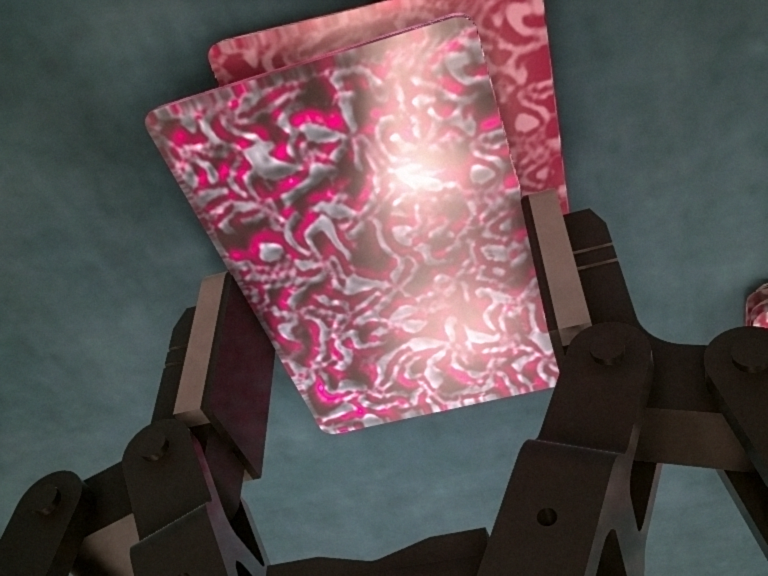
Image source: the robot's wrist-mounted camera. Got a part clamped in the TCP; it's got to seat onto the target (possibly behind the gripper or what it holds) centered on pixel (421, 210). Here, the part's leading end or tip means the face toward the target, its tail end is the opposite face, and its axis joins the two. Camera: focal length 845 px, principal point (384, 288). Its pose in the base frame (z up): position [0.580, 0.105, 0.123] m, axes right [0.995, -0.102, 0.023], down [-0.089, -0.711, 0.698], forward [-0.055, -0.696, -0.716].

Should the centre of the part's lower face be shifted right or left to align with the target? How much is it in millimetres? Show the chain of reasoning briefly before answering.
Leading end at (386, 259), target at (421, 210)
Gap along the axis ≈ 9.8 mm
Pushed straight on, it lands at (384, 227)
Its miss has a component of 38.0 px left
Scale that way ≈ 4.89 px/mm
Offset = 38.0 / 4.89 = 7.8 mm
So: Right, 7.8 mm

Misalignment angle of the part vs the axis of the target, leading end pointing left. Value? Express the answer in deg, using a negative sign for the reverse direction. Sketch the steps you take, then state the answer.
Leading end at (386, 259)
10 mm back along its center line: (386, 293)
If it were straight, that would be at (387, 295)
The difference has a component of 0.7 px left
At about 5.28 px/mm, that's 0.7 / 5.28 = 0.1 mm
Its tail end leans asin(0.1 / 10) = 1° that way, so its leading end points right
So: -1

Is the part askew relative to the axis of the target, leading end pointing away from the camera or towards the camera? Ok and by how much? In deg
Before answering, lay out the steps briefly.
Leading end at (386, 259)
10 mm back along its center line: (386, 293)
If it were straight, that would be at (387, 295)
The difference has a component of 2.0 px towards the camera
At about 3.76 px/mm, that's 2.0 / 3.76 = 0.5 mm
Its tail end leans asin(0.5 / 10) = 3° that way, so its leading end points away from the camera
So: Away, 3°

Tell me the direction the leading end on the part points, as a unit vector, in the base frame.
[0.01, -0.05, -1.00]

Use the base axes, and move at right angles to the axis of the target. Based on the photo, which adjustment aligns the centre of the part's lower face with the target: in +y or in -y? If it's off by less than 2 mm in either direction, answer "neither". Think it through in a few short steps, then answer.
Move right ≈ 7.8 mm, along [1.00, -0.04, 0.00]
Move away from the camera ≈ -4.0 mm, along [-0.04, -1.00, 0.00]
y: 7.8 × -0.04 + -4.0 × -1.0 = 3.7 mm
So: +y

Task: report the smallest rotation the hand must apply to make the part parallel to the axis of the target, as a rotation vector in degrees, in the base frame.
[3, 1, 0]

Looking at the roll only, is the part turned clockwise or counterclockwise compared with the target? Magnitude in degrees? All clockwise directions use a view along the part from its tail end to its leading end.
Counterclockwise, 4°

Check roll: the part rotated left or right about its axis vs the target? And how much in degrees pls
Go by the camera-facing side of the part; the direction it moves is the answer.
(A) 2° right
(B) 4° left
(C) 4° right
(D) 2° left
B

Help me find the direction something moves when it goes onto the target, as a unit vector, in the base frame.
[0.00, 0.00, -1.00]

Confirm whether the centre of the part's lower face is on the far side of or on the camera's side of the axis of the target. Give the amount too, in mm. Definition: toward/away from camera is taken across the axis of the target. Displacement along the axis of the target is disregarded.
Far side, 4.0 mm

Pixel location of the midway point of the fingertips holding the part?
(388, 274)

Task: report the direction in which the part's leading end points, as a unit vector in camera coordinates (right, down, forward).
[-0.01, -0.66, 0.75]

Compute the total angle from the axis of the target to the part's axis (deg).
3°
